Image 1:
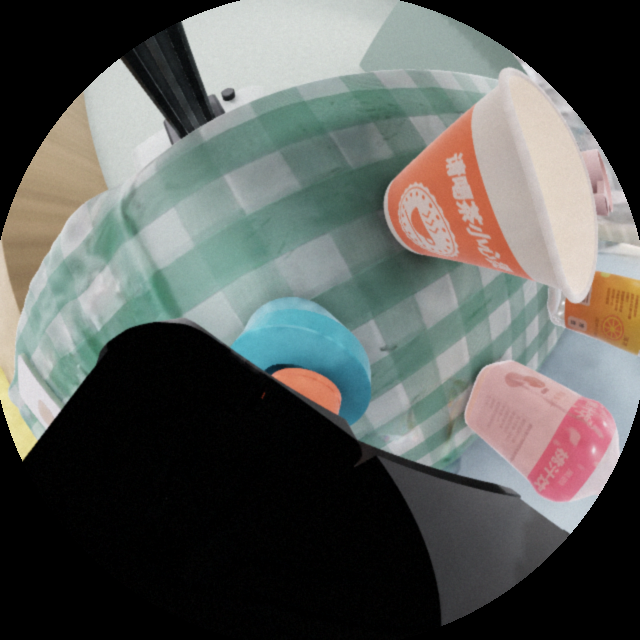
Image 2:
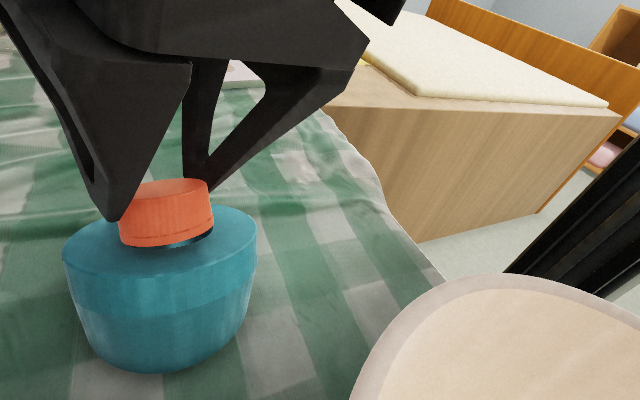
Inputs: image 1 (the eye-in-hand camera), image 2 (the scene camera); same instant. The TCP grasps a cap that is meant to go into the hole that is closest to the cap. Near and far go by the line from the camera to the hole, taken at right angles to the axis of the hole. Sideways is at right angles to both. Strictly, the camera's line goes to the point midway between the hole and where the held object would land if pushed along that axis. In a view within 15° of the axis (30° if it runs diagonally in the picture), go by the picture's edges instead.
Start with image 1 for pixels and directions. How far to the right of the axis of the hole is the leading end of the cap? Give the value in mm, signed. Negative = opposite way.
4.7
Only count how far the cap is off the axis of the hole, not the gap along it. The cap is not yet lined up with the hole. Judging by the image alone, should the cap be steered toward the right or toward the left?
Toward the left
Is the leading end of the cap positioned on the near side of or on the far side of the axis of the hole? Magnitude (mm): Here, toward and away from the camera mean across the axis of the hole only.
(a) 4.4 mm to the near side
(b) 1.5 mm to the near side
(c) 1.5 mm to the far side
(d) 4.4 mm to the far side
a
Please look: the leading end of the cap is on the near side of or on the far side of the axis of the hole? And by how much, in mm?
4.4 mm to the near side
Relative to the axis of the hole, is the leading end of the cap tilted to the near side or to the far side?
Near side
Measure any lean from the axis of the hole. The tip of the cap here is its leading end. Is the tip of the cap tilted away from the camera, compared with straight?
No
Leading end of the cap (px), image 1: [303, 395]
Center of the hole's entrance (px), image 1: [293, 392]
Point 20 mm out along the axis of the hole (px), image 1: [281, 426]
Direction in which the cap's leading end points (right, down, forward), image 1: [0.18, -0.53, 0.83]
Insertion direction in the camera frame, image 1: [0.16, -0.45, 0.88]
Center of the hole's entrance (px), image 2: [169, 230]
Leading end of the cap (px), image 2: [169, 228]
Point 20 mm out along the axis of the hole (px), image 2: [164, 183]
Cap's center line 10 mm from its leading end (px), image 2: [164, 203]
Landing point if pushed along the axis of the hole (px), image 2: [170, 236]
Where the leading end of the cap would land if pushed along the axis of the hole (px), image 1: [305, 389]
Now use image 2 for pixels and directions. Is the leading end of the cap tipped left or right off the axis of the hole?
Right
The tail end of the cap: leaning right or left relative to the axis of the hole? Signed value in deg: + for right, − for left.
-4
